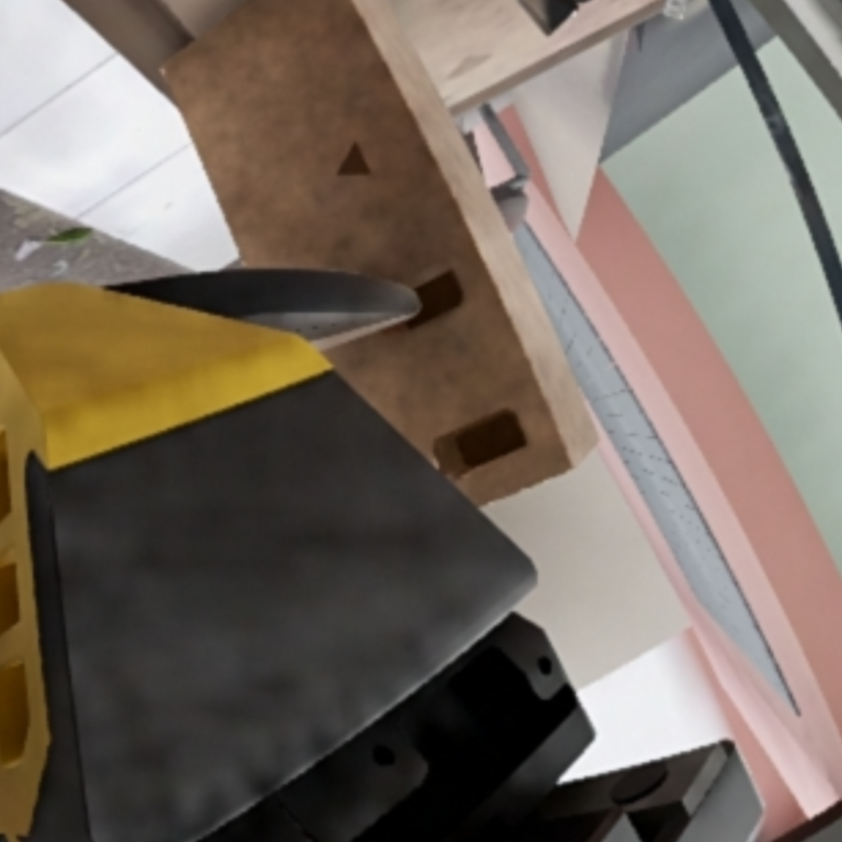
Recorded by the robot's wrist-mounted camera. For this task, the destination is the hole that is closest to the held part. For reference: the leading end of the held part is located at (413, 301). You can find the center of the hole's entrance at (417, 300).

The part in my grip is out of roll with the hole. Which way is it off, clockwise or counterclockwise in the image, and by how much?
Counterclockwise, by 6°.

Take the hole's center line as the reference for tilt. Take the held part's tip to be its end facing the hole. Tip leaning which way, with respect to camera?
Toward the camera.

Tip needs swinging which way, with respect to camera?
Away from the camera.
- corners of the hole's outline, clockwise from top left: (368, 299), (448, 257), (468, 301), (387, 342)
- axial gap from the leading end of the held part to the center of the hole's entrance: 2.3 mm
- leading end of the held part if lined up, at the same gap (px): (413, 300)
